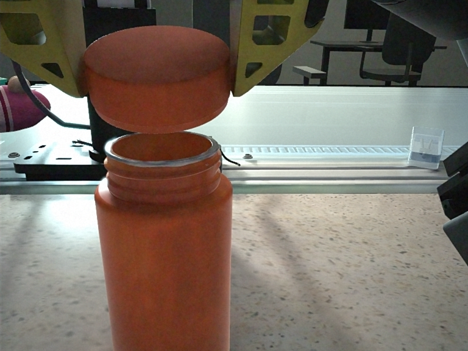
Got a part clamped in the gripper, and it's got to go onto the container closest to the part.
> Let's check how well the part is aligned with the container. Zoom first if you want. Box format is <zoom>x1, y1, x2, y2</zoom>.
<zoom>50, 20, 240, 210</zoom>
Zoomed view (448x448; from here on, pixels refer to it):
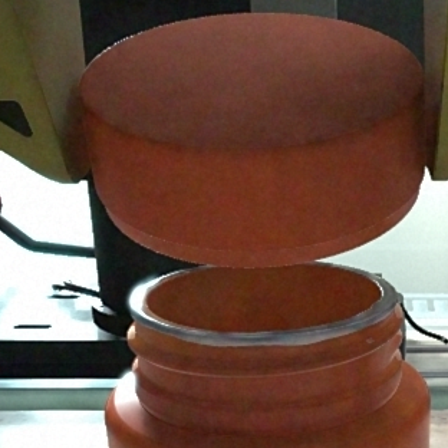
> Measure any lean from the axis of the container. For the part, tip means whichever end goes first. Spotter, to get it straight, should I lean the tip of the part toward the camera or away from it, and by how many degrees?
Toward the camera, 18°
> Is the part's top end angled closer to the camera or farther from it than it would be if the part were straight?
It's angled closer to the camera.
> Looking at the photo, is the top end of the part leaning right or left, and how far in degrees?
Left, 3°
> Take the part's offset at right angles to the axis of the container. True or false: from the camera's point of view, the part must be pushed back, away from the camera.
False
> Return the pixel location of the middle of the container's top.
(266, 292)
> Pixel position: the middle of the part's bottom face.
(265, 181)
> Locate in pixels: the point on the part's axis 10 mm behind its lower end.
(260, 123)
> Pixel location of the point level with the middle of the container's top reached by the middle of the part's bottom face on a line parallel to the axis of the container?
(270, 274)
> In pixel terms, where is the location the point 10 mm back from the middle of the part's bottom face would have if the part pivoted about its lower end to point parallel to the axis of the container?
(262, 117)
